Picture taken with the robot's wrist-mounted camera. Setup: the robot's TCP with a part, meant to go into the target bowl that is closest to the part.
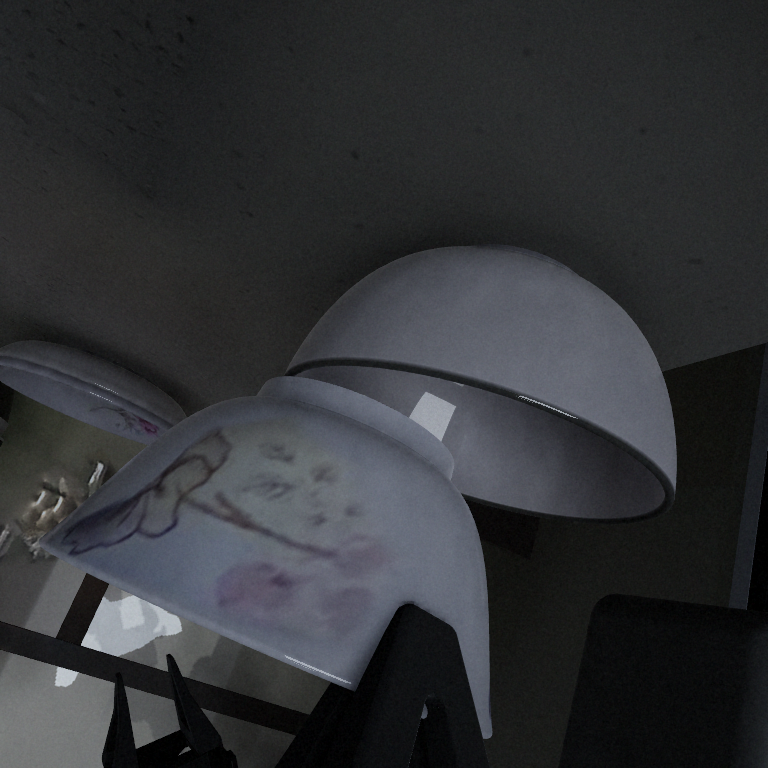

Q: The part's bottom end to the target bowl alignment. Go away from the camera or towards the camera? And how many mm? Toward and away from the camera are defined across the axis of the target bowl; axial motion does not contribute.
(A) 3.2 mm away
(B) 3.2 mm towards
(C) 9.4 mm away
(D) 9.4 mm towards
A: A
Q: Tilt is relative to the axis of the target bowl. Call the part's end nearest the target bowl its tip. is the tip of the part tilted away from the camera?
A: yes
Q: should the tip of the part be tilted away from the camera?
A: no
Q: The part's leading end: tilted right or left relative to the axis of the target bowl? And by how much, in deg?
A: right, 3 deg
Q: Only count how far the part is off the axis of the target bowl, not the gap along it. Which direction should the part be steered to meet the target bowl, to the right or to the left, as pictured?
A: It should be steered to the right.
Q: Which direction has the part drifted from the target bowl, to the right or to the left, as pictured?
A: It has drifted to the left.
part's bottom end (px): (357, 428)
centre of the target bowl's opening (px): (463, 456)
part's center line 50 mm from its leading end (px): (281, 603)
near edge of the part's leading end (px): (360, 391)
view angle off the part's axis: 73 deg
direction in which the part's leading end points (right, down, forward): [0.37, -0.85, 0.37]
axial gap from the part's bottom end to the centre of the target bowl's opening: 3.0 mm
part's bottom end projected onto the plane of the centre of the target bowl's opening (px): (361, 418)
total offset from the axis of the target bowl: 30.7 mm
